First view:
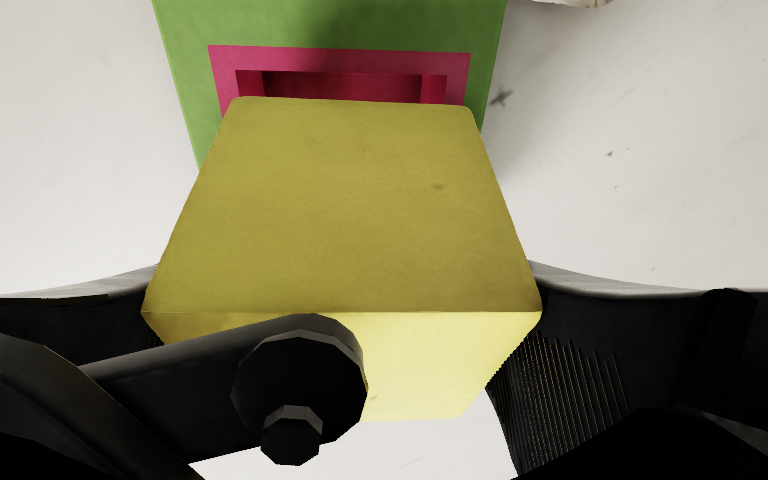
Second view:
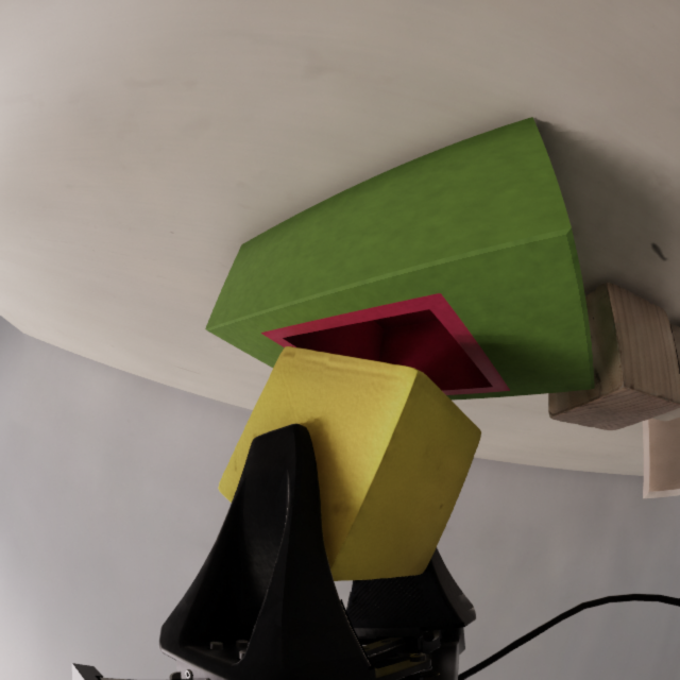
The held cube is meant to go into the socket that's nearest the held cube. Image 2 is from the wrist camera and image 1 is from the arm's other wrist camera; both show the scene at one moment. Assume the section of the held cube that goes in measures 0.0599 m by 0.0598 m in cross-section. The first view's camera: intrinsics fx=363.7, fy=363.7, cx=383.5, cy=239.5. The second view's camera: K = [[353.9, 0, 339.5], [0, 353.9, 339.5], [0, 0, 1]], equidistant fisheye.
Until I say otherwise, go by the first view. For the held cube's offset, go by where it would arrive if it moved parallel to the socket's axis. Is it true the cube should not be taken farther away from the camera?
Yes
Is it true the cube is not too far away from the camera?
No
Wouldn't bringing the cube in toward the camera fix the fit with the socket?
Yes
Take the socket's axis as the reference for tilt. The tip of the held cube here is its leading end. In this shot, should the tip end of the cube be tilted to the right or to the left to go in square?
It should be tilted to the left.
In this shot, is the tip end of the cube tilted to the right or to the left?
It's tilted to the right.
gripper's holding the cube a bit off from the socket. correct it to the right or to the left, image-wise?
to the left
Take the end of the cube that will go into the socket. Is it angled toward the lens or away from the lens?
Toward the lens
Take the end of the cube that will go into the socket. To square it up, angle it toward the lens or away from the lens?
Away from the lens
